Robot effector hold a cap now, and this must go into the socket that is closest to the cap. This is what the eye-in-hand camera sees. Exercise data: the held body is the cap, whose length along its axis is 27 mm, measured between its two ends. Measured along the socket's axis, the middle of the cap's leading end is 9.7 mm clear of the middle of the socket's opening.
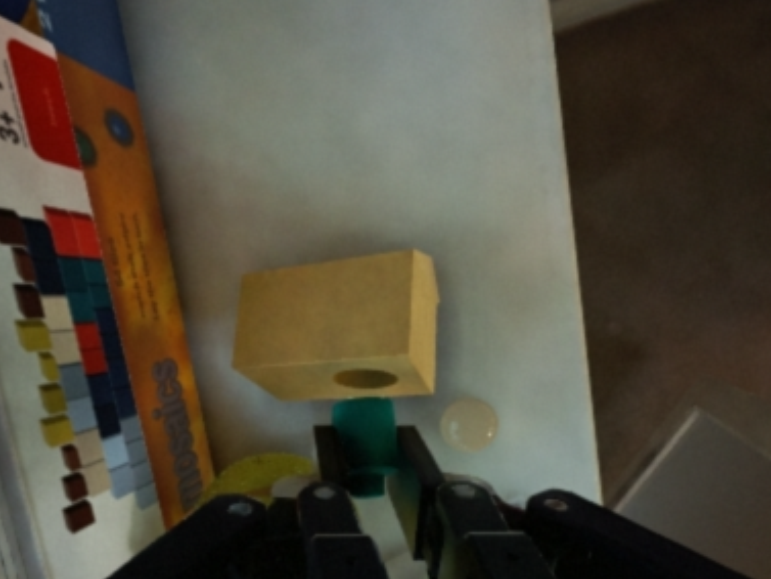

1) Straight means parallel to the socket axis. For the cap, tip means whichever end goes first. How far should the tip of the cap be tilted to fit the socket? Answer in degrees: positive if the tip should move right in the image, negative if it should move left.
+5.6°
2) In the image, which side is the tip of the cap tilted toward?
Left
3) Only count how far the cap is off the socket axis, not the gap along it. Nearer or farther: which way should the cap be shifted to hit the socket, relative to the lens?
Farther
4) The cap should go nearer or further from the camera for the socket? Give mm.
Further, 6 mm.
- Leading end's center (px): (362, 404)
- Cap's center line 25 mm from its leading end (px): (366, 489)
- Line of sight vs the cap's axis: 74.4°
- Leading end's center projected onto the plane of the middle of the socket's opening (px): (364, 372)
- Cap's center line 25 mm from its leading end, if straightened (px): (357, 488)
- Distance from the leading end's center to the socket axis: 6 mm
